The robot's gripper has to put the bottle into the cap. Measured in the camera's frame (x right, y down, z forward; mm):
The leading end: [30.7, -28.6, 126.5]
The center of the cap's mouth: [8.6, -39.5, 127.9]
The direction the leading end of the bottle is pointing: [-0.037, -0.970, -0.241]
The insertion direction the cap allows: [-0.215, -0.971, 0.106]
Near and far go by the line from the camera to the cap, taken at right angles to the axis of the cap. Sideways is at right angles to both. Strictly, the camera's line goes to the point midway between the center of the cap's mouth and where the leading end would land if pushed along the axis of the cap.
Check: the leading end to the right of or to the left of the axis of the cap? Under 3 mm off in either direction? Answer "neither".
Right

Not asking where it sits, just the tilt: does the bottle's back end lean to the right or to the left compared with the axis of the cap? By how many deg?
14° left

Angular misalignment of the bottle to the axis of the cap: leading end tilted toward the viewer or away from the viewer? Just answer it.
Toward
